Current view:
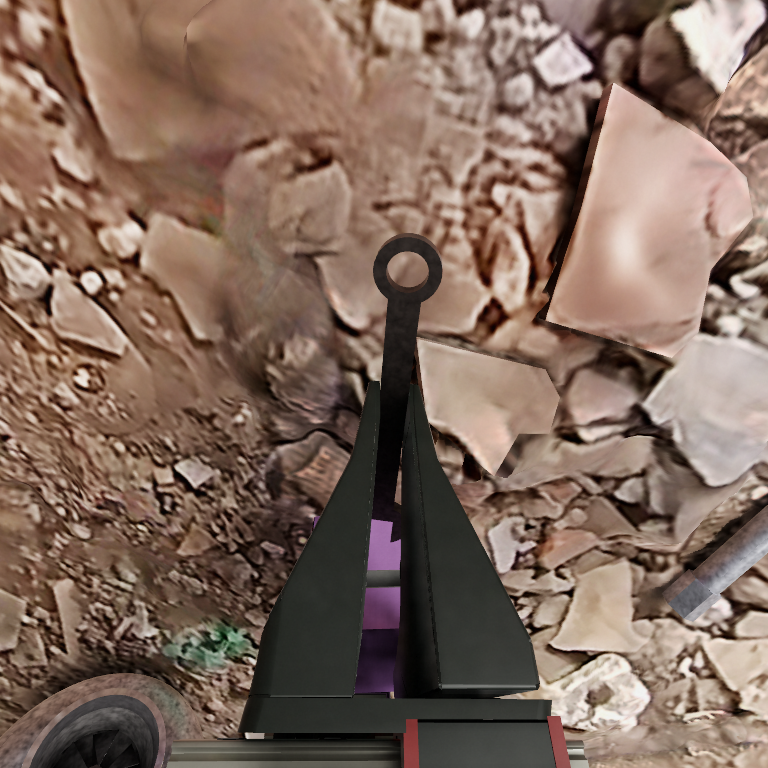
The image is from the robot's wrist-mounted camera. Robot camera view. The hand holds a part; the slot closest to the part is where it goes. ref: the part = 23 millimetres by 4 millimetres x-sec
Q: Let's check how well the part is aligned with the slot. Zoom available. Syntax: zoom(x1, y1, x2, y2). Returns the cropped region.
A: zoom(220, 290, 580, 650)
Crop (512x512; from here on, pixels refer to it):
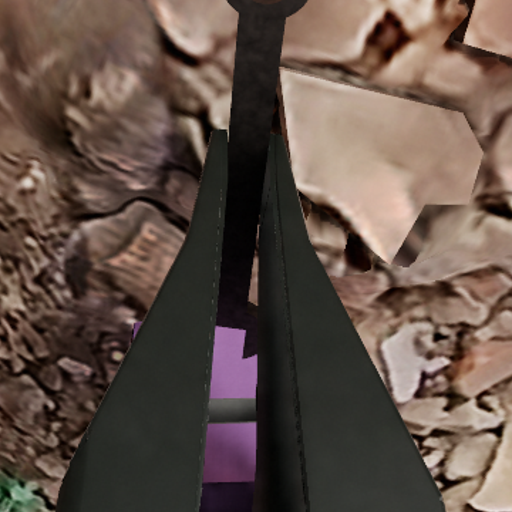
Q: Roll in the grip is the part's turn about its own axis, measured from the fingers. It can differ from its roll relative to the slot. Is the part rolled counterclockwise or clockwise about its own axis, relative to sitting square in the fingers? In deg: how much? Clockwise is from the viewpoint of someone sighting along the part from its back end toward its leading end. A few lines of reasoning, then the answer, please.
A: Across its leading end, its midline runs from (201, 347) to (250, 354)
Square in the fingers, that would run from (200, 350) to (250, 351)
So it's rolled about 7° clockwise
=> Clockwise, 7°
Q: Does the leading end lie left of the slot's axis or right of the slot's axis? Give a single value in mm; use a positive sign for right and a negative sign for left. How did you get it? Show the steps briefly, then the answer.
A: Leading end at (225, 350), slot at (216, 410)
Gap along the axis ≈ 22.9 mm
Pushed straight in, it lands at (224, 410)
Its miss has a component of 7.8 px right
Scale that way ≈ 3.26 px/mm
Offset = 7.8 / 3.26 = 2.4 mm
=> 2.4
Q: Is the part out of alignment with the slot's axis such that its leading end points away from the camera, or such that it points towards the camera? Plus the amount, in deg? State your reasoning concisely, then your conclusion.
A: If it were straight, the part would be seen about 49° from end-on
It's seen about 35° from end-on
Its back end leans 49 - 35 = 14° towards the camera, so its leading end points away from the camera
=> Away, 14°
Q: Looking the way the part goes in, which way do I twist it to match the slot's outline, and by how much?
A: Counterclockwise, 8°
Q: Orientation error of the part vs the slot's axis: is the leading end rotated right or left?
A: Left
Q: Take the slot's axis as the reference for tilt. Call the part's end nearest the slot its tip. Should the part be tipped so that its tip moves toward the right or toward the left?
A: Its tip should move toward the right.
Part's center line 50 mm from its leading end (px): (239, 226)
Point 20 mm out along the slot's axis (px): (217, 359)
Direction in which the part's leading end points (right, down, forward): [-0.07, 0.82, 0.57]
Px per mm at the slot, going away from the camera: 2.6
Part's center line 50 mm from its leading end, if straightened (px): (229, 198)
